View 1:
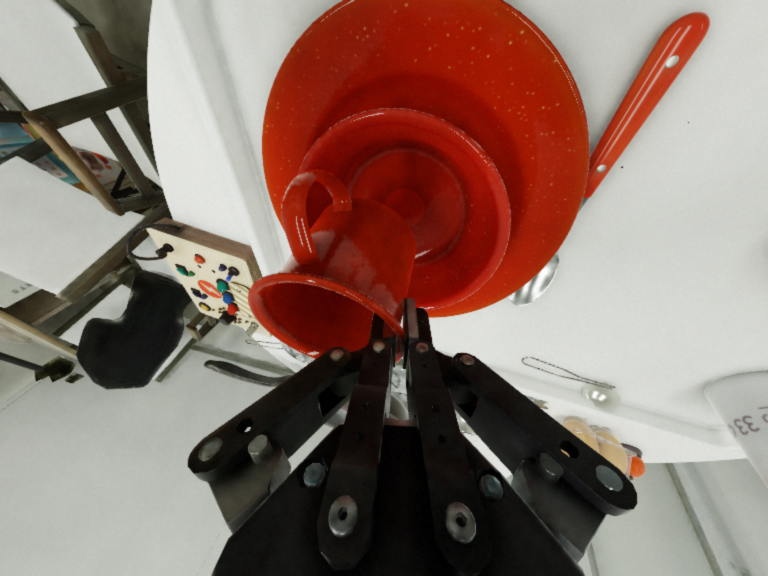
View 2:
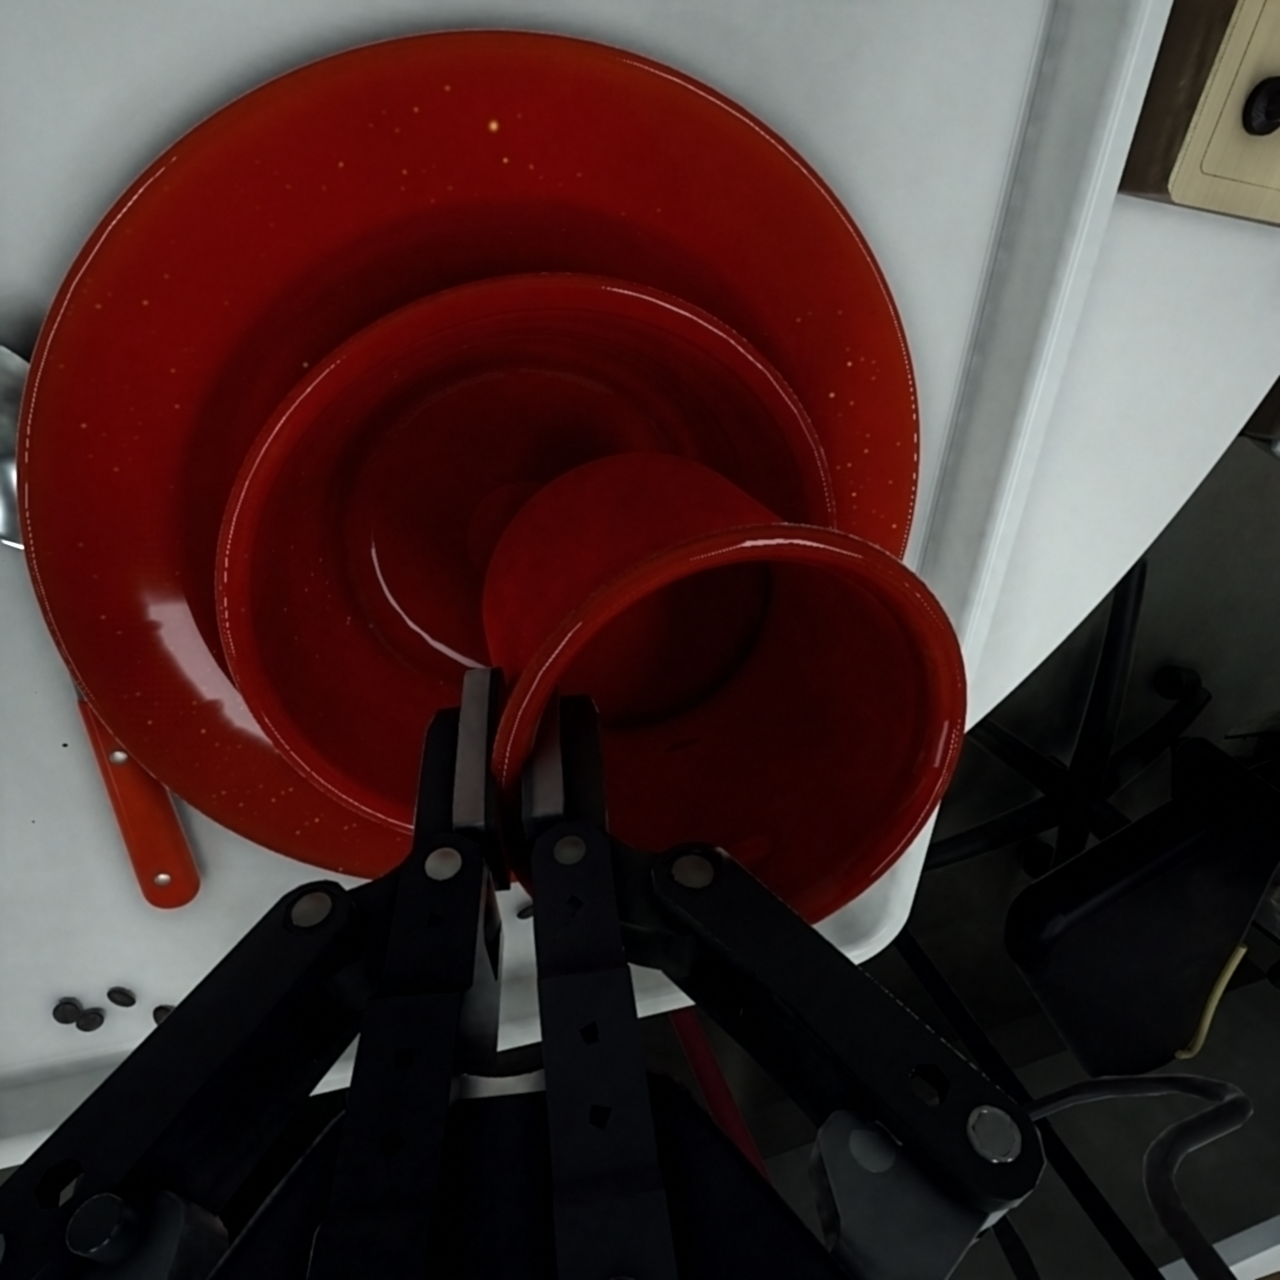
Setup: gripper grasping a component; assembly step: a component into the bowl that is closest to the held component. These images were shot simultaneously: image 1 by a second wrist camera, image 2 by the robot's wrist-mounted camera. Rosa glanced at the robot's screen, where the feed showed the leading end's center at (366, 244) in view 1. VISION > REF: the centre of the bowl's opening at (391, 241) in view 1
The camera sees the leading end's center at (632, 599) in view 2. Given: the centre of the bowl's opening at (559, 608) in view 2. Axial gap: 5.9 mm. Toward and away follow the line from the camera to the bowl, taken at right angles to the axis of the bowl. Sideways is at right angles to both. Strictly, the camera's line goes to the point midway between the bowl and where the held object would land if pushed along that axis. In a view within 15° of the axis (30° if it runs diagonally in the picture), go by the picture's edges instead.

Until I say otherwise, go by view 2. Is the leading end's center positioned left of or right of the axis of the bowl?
right
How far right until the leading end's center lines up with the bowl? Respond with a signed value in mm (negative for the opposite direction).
-18.0
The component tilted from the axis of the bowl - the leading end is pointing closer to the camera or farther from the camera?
farther
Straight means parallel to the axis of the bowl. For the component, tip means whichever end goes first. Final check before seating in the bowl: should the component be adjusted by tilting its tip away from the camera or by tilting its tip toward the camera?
It should be adjusted by tilting its tip 5° toward the camera.
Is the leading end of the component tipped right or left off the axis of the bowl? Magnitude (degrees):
0°
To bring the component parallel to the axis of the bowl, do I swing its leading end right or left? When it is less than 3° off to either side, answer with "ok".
ok
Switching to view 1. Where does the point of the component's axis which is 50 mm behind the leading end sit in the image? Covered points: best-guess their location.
(345, 291)
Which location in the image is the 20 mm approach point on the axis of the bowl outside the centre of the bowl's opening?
(384, 256)
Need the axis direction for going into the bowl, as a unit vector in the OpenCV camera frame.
[0.27, -0.67, 0.69]
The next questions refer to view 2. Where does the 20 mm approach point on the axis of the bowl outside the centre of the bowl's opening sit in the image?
(577, 645)
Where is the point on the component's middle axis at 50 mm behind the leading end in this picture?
(691, 687)
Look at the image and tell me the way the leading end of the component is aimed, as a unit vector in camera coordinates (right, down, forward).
[-0.26, -0.42, 0.87]
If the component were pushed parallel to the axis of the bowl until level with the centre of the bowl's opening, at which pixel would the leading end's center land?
(626, 589)
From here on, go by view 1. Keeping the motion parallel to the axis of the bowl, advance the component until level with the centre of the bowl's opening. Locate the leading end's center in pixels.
(368, 240)
